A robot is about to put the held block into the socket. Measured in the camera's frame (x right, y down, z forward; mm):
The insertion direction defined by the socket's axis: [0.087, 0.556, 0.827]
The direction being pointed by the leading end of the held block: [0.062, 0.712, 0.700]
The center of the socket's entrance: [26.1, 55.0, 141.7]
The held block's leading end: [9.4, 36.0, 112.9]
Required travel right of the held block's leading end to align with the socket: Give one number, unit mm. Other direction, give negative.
14
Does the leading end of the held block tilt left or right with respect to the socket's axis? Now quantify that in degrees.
1° left
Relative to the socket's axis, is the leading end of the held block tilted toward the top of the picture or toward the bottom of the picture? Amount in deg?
12° down
